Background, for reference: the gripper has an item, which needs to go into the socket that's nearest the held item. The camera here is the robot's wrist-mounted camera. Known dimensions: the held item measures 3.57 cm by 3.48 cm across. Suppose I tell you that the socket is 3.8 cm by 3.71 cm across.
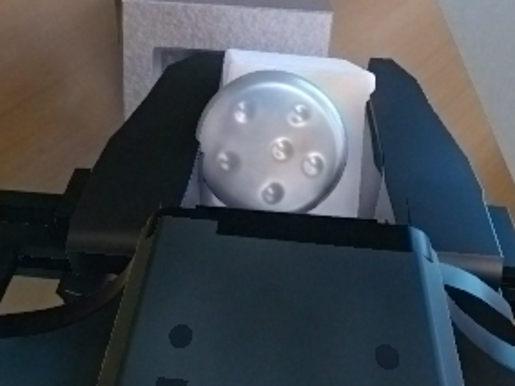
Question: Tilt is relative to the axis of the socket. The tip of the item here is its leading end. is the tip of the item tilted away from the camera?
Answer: yes

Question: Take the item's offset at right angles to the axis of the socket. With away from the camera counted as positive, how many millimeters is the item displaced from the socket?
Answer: -4.0 mm

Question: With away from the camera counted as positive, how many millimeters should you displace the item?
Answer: 4.0 mm

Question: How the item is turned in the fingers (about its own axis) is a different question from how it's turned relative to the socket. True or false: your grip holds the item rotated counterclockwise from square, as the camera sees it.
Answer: False

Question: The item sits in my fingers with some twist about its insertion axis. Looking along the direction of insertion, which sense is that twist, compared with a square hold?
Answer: Clockwise

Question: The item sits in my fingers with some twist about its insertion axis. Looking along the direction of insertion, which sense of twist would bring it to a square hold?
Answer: Counterclockwise

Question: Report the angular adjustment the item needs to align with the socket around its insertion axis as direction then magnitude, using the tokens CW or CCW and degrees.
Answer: CCW 2

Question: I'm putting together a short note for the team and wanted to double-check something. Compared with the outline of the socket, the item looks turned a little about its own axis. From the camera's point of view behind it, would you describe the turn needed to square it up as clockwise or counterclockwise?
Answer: Counterclockwise

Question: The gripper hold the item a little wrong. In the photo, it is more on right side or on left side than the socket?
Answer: Right side
